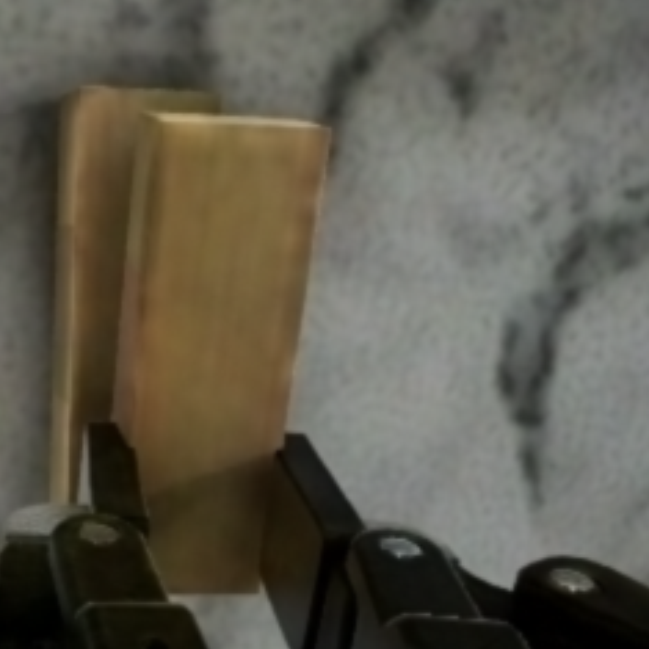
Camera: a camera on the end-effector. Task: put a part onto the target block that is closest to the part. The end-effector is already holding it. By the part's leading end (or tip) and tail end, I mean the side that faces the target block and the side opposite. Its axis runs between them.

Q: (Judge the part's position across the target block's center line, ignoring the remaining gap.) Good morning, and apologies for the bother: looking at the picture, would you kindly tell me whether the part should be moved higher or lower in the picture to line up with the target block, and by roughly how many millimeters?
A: Higher, by 2 mm

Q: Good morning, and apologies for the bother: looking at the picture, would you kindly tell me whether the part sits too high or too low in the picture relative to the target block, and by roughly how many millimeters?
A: Too low, by 2 mm

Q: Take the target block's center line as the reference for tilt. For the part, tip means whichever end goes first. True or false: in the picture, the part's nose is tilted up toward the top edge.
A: True

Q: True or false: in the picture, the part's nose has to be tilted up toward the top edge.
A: False

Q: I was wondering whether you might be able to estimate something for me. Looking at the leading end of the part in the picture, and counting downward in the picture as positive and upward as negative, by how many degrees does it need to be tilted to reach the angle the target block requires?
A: +10°

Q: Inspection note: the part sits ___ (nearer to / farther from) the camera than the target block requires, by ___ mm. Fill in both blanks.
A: Farther from, 7 mm

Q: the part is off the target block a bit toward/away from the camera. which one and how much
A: away, 7 mm

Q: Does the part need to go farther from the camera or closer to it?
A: Closer to the camera, by 7 mm.
